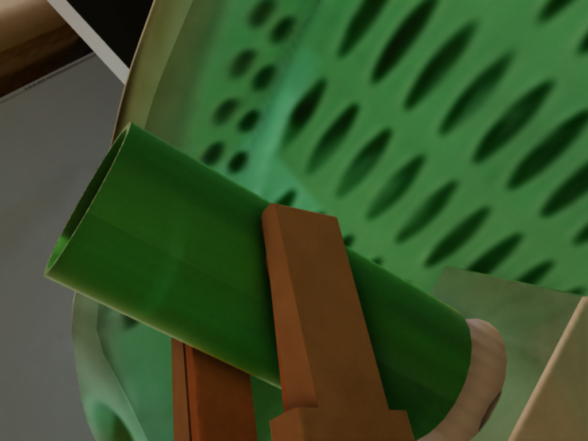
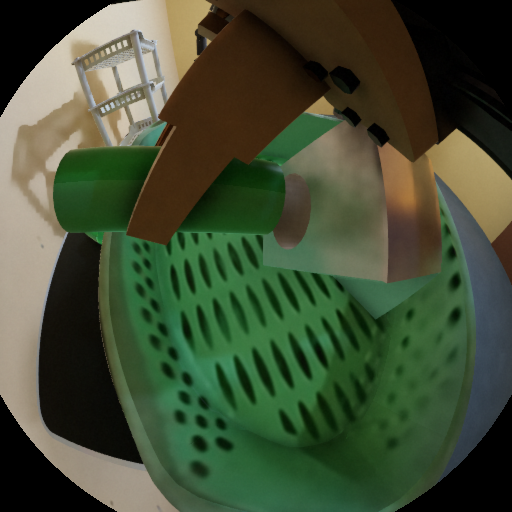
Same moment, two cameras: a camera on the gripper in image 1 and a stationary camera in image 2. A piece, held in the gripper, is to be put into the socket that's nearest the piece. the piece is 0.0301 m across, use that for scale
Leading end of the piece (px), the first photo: (419, 372)
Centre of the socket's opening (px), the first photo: (447, 385)
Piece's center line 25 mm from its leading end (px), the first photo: (322, 321)
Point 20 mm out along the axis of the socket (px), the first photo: (379, 343)
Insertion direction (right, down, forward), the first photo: [0.79, 0.52, 0.33]
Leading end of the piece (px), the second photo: (265, 197)
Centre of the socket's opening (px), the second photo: (288, 211)
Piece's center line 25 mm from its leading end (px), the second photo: (203, 191)
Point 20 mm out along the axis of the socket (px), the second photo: (243, 206)
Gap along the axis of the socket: 11.0 mm
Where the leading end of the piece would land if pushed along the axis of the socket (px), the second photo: (288, 201)
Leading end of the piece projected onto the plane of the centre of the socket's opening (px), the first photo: (456, 395)
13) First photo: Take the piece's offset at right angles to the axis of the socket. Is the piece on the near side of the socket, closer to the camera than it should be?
Yes
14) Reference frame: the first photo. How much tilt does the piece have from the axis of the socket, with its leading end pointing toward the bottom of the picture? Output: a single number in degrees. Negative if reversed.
-3
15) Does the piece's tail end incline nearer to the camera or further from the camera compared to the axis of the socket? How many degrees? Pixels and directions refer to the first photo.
0 degrees
